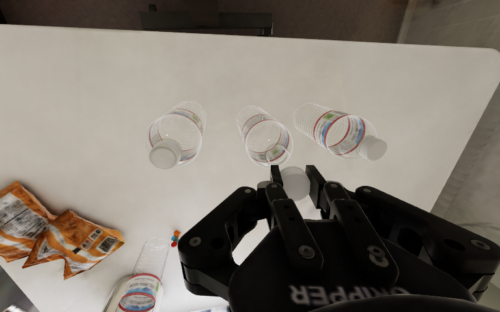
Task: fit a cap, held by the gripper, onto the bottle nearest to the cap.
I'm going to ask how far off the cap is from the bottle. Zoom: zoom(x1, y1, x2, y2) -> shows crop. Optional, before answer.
zoom(220, 110, 320, 210)
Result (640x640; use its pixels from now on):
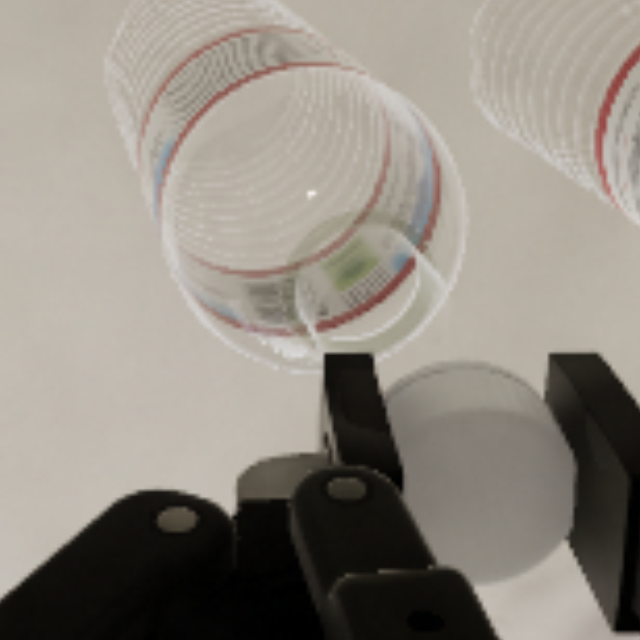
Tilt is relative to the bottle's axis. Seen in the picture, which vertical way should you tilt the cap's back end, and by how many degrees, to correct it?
Down, 5°
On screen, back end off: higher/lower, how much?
Higher, 5°
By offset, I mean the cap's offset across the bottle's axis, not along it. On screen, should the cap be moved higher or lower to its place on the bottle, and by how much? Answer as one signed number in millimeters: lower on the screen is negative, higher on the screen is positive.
+2 mm
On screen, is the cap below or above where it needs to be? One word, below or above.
below
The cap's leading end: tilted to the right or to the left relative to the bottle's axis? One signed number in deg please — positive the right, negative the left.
12
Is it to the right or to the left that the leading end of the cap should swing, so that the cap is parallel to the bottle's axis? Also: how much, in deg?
Left, 12°
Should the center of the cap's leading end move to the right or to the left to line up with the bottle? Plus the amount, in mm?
Right, 2 mm
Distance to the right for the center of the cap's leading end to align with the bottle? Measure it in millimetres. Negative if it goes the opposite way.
2
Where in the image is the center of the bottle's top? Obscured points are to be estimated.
[360, 286]
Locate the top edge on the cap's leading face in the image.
[464, 358]
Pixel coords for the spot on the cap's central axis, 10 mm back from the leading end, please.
[469, 483]
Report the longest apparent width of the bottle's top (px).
160 px
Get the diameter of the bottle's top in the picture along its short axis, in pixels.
137 px
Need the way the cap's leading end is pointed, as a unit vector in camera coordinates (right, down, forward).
[0.04, -0.33, 0.94]
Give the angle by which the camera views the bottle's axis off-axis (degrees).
30°
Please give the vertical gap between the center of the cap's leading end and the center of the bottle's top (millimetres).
54 mm
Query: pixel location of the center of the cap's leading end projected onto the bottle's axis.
[472, 436]
